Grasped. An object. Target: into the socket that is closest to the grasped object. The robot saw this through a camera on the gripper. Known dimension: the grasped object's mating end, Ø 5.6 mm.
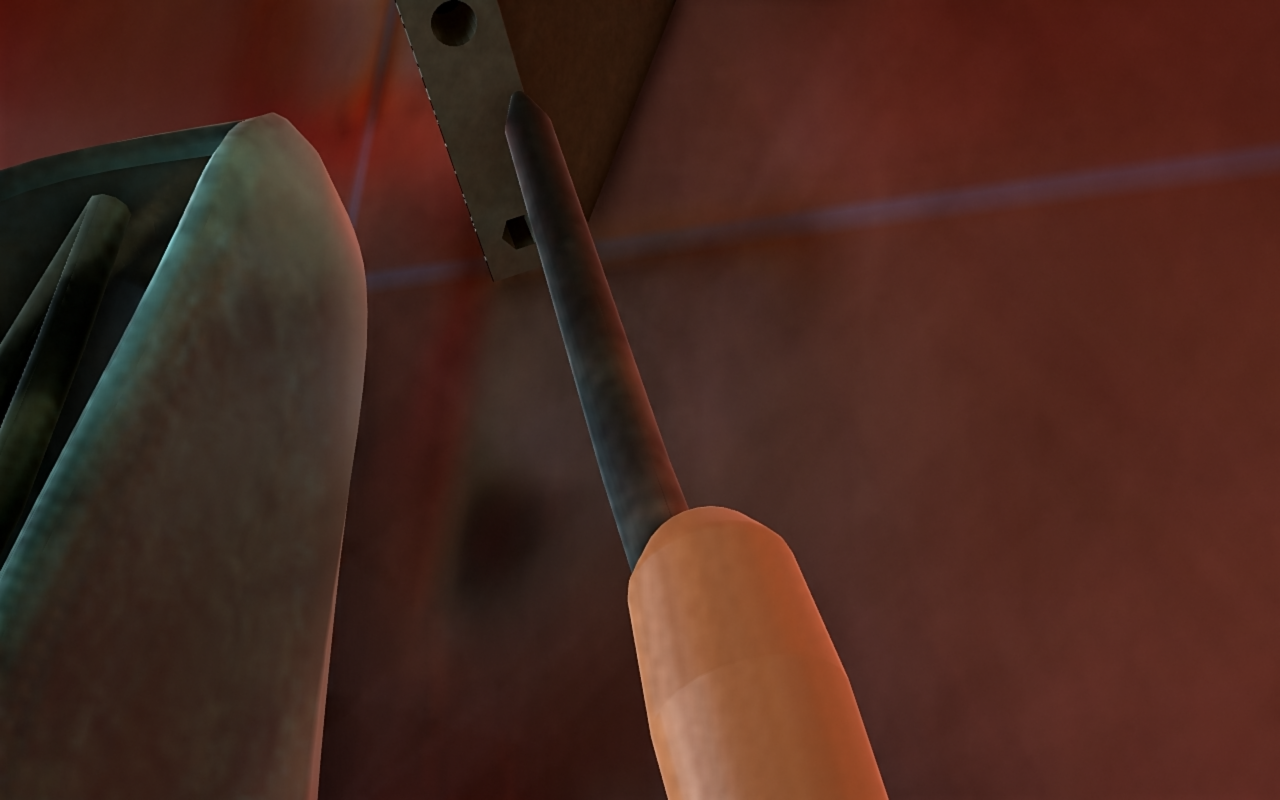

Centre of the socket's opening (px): [454, 23]
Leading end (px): [519, 98]
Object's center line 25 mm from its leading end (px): [550, 206]
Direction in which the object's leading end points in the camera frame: [-0.21, -0.66, 0.73]
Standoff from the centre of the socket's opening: 23.5 mm
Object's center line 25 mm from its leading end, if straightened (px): [562, 185]
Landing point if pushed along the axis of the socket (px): [488, 36]

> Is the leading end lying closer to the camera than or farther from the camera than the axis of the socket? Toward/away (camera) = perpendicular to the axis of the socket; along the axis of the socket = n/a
Farther

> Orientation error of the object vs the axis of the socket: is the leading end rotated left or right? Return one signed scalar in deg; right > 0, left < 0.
5

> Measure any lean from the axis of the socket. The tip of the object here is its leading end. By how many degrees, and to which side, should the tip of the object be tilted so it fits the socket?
5° to the left

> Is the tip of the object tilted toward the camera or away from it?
toward
